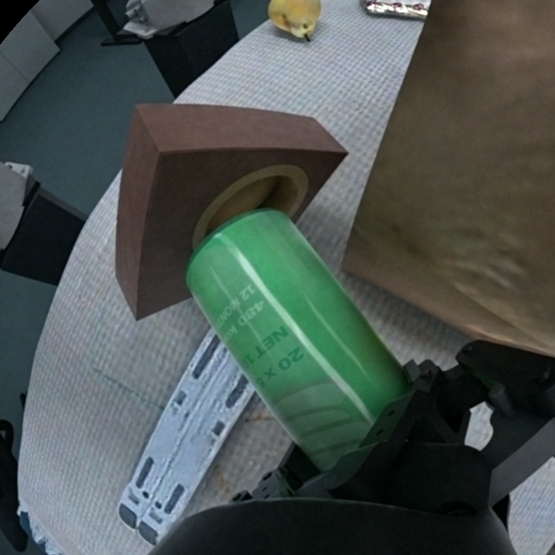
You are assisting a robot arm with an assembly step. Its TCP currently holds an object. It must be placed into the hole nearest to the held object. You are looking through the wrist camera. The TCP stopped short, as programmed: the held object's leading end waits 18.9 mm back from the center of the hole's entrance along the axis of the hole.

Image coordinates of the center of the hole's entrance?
[252, 216]

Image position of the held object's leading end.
[236, 249]

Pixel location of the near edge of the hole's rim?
[238, 190]

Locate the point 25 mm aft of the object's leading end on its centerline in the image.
[260, 284]

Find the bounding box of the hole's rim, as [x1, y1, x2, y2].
[204, 175, 297, 252]

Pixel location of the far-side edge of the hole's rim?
[263, 236]

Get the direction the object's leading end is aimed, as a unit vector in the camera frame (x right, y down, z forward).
[-0.60, -0.80, 0.06]

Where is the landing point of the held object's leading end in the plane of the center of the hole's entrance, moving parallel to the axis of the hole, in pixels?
[220, 225]

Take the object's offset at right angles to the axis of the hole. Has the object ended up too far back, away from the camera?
No

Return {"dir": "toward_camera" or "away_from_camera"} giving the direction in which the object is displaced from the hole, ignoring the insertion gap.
{"dir": "toward_camera"}

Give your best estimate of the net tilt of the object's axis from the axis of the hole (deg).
0

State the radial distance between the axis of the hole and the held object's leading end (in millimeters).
24
